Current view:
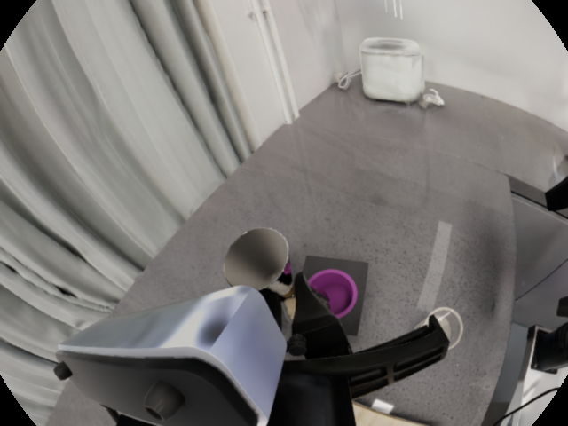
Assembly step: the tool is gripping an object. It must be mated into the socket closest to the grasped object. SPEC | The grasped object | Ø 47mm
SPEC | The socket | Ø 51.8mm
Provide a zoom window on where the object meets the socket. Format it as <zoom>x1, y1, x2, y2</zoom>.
<zoom>240, 210, 400, 370</zoom>
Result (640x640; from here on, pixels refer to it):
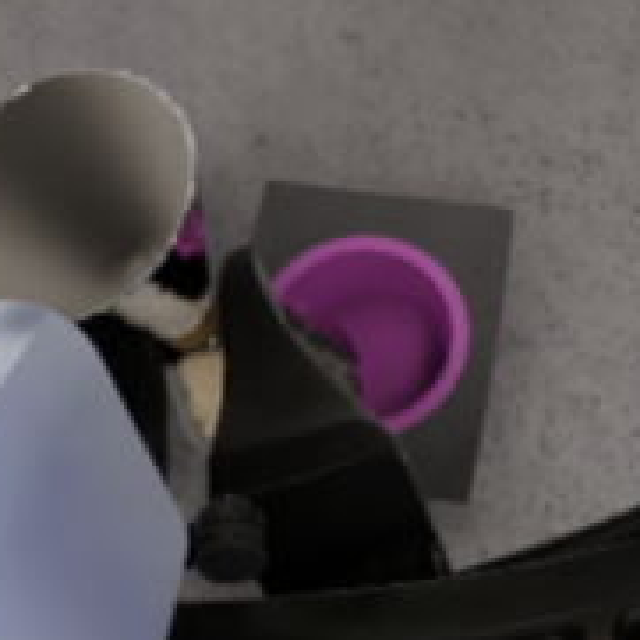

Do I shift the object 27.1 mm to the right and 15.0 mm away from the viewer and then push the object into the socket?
Not yet. Tilt the object's top 7.1 deg to the right, pivoting on its lower end. Then make that move, and push it straight in.

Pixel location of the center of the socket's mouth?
(359, 333)

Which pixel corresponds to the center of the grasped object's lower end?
(267, 387)

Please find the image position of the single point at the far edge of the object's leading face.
(244, 305)

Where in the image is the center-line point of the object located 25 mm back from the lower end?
(238, 361)

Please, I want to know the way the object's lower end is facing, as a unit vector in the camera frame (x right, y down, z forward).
[0.35, 0.59, 0.73]

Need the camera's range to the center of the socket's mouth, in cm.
25.6 cm

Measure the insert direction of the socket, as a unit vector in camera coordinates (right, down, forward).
[0.23, 0.64, 0.74]

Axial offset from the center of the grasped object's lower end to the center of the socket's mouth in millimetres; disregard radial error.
Hard to tell from this far: about 22 to 49 mm. A closer look would settle it.

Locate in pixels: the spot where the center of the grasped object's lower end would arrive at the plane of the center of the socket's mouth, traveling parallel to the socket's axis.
(281, 413)
